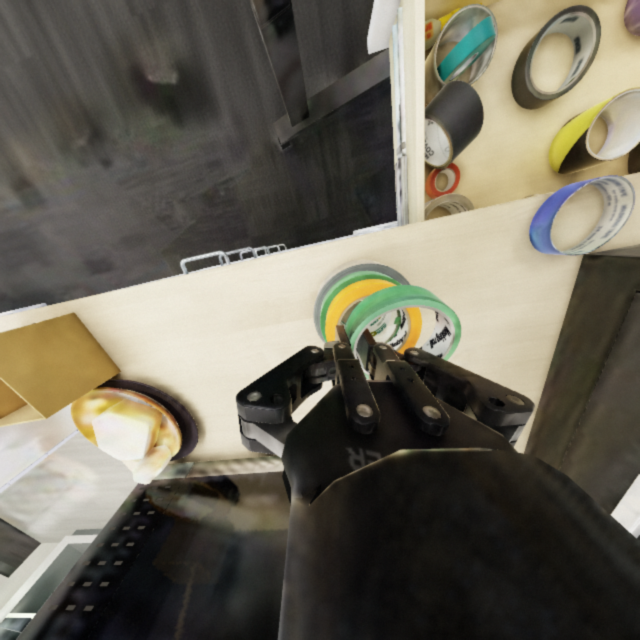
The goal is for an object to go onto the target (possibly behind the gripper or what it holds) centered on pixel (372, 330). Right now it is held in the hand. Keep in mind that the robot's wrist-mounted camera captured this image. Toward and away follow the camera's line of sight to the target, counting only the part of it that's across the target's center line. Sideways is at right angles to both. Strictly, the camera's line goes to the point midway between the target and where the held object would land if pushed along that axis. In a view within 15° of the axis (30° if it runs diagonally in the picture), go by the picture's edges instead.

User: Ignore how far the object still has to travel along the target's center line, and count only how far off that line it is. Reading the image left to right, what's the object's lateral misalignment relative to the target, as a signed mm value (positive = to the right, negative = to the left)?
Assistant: +17.3 mm

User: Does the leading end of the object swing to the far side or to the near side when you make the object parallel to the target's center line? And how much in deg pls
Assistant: Far side, 10°

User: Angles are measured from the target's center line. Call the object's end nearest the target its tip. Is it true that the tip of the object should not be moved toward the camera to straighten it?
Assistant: Yes

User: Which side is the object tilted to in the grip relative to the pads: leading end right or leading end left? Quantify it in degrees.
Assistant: 0°

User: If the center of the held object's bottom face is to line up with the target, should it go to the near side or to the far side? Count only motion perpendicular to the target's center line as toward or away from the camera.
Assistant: Far side

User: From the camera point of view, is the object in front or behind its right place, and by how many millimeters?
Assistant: In front, 6.9 mm
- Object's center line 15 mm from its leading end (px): (398, 340)
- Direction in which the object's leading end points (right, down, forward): [-0.01, -0.55, 0.84]
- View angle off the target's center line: 29°
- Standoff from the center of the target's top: 29.0 mm
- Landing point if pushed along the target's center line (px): (384, 318)
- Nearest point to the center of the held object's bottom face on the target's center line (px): (379, 343)
